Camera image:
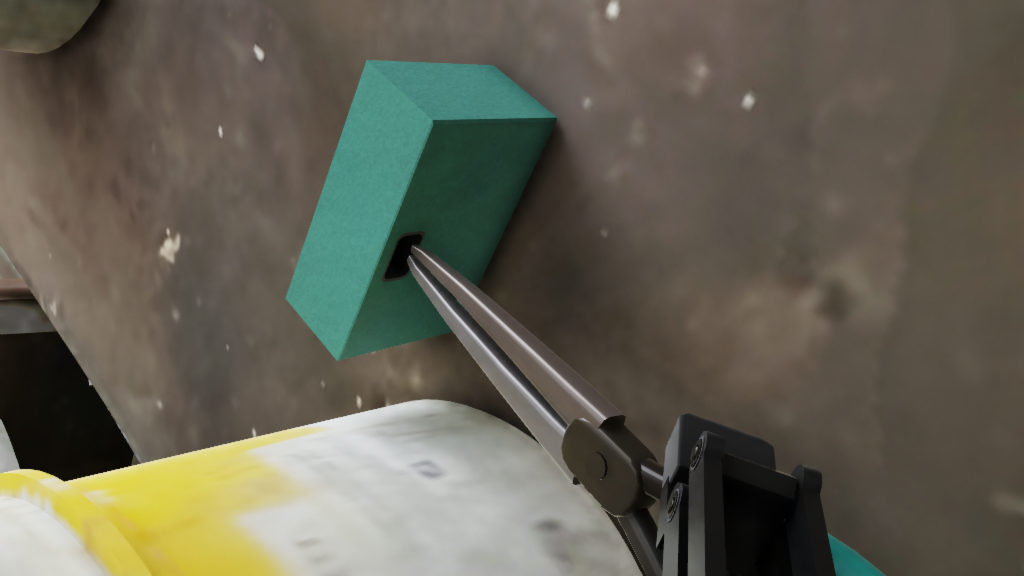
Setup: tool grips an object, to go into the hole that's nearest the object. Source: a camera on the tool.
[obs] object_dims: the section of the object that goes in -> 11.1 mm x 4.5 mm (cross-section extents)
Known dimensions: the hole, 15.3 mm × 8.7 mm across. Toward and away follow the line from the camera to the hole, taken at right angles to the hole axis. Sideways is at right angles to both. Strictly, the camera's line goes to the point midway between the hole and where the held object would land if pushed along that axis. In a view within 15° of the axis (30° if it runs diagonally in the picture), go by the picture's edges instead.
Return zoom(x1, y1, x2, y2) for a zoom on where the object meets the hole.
zoom(320, 150, 560, 390)
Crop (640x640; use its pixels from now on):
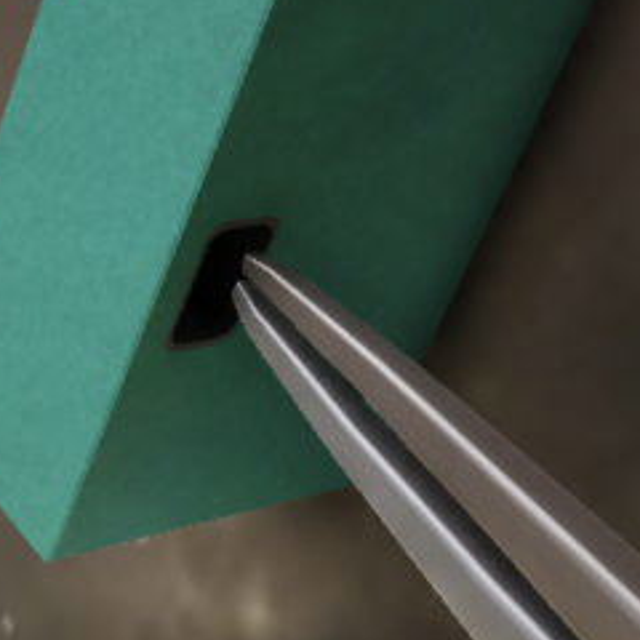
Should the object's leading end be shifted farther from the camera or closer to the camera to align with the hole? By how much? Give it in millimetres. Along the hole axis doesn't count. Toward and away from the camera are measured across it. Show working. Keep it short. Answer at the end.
Leading end at [246, 275], hole at [222, 284]
Gap along the axis ≈ 4.7 mm
Pushed straight in, it lands at [219, 247]
Its miss has a component of 29.0 px closer to the camera
Scale that way ≈ 5.4 px/mm
Offset = 29.0 / 5.4 = 5.4 mm
=> farther, 5.4 mm
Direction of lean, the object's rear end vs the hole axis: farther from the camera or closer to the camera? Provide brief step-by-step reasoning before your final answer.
Leading end at [246, 275]
50 mm back along its center line: [524, 565]
If it were straight, that would be at [561, 602]
The difference has a component of 42.7 px closer to the camera
At about 4.37 px/mm, that's 42.7 / 4.37 = 9.8 mm
Its rear end leans asin(9.8 / 50) = 11° that way, so its leading end points farther from the camera
=> closer
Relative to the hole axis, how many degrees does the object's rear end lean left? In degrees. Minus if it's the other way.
0
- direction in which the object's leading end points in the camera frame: [-0.56, -0.54, 0.62]
